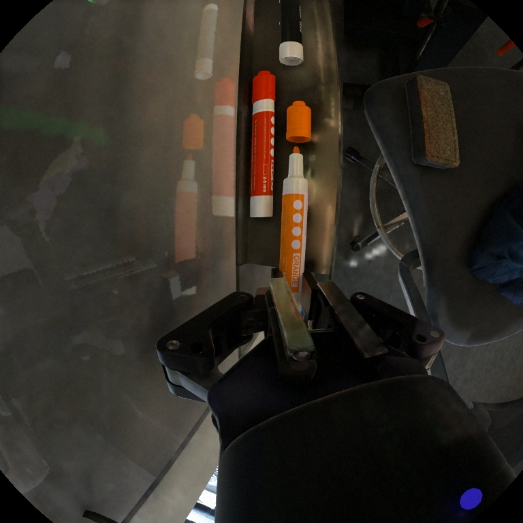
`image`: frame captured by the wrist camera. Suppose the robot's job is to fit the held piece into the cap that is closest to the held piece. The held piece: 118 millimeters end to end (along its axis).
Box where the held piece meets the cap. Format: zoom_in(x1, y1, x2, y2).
zoom_in(240, 110, 340, 210)
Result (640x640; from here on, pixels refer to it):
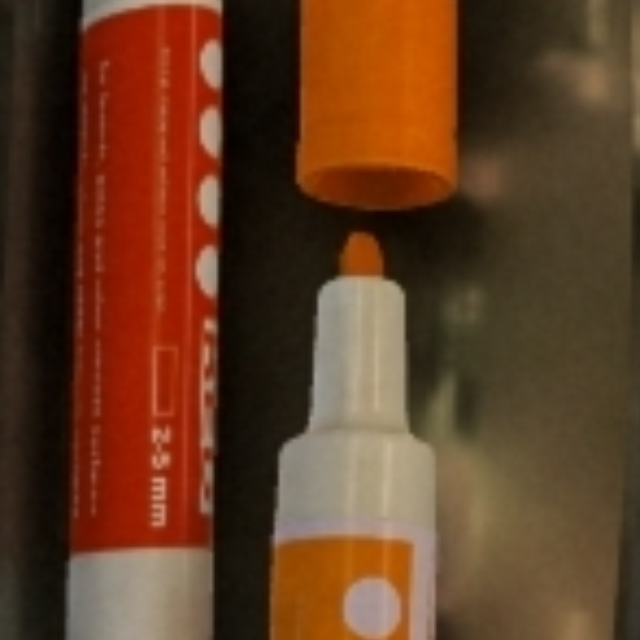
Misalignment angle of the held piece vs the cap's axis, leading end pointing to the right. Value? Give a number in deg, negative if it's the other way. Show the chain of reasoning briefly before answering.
Leading end at (362, 236)
30 mm back along its center line: (361, 496)
If it were straight, that would be at (357, 500)
The difference has a component of 4.5 px to the right
At about 9.28 px/mm, that's 4.5 / 9.28 = 0.5 mm
Its rear end leans asin(0.5 / 30) = 1° that way, so its leading end points to the left
=> -1
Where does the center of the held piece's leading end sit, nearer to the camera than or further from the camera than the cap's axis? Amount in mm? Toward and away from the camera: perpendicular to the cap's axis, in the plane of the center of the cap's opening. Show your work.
Leading end at (362, 236), cap at (376, 187)
Gap along the axis ≈ 7.3 mm
Pushed straight in, it lands at (362, 175)
Its miss has a component of 11.4 px nearer to the camera
Scale that way ≈ 2.67 px/mm
Offset = 11.4 / 2.67 = 4.3 mm
=> Nearer, 4.3 mm
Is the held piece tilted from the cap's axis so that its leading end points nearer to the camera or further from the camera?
Further
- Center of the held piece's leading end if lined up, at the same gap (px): (376, 246)
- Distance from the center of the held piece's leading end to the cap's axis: 4.6 mm
